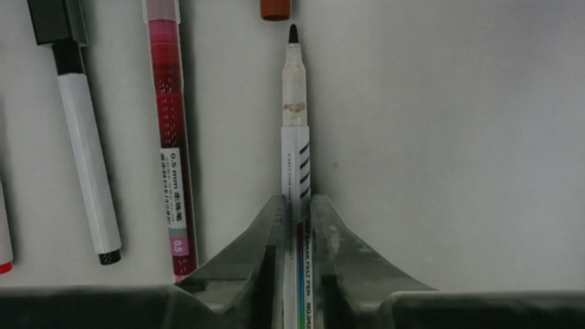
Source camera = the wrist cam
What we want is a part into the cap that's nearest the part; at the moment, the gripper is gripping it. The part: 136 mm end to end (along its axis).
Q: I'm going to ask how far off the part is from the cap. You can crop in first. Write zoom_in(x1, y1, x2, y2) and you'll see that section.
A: zoom_in(250, 0, 370, 120)
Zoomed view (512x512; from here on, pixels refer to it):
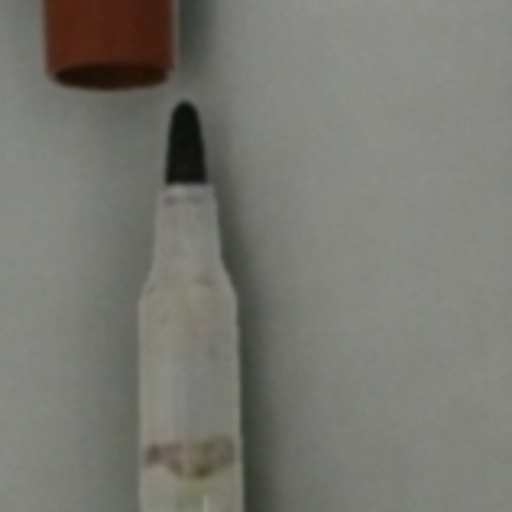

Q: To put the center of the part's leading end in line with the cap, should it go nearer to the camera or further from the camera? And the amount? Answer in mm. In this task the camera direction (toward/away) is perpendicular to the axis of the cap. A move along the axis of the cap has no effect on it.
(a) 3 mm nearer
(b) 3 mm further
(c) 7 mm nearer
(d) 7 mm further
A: a

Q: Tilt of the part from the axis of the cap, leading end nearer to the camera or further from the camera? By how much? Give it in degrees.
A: 4.2 degrees further

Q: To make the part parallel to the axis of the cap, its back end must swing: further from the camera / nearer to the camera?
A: further

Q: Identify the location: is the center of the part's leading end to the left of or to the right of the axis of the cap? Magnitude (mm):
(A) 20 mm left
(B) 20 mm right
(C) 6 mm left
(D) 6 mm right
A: D

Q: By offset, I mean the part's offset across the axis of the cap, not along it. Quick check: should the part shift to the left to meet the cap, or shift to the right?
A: It should shift to the left.
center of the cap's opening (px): (111, 77)
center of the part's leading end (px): (184, 102)
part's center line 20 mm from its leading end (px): (188, 343)
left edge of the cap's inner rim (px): (54, 78)
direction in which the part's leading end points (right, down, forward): [-0.02, -1.00, -0.07]
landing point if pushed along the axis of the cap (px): (184, 82)
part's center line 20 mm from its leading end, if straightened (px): (189, 345)
